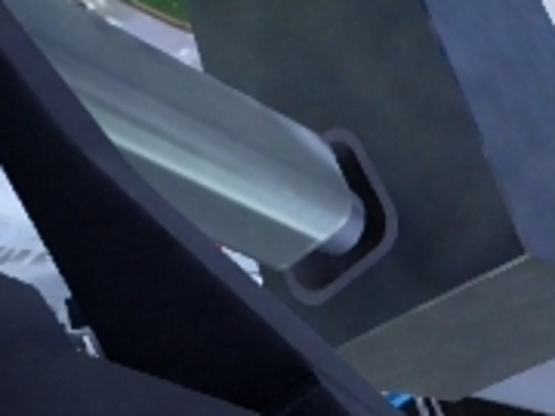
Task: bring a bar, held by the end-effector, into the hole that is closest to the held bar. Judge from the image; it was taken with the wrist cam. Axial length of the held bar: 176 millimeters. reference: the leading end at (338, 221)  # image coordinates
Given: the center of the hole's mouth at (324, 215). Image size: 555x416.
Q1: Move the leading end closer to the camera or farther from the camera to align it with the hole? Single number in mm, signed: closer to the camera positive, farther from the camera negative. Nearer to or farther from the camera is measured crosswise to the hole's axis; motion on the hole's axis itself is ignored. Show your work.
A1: Leading end at (338, 221), hole at (324, 215)
Gap along the axis ≈ 2.8 mm
Pushed straight in, it lands at (350, 224)
Its miss has a component of 27.5 px closer to the camera
Scale that way ≈ 5.48 px/mm
Offset = 27.5 / 5.48 = 5.0 mm
Answer: -5.0
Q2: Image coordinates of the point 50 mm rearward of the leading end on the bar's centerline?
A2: (94, 102)
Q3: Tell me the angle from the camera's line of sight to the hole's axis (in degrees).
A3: 40°
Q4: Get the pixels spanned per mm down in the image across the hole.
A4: 6.8
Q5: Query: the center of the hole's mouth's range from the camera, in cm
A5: 20.6 cm
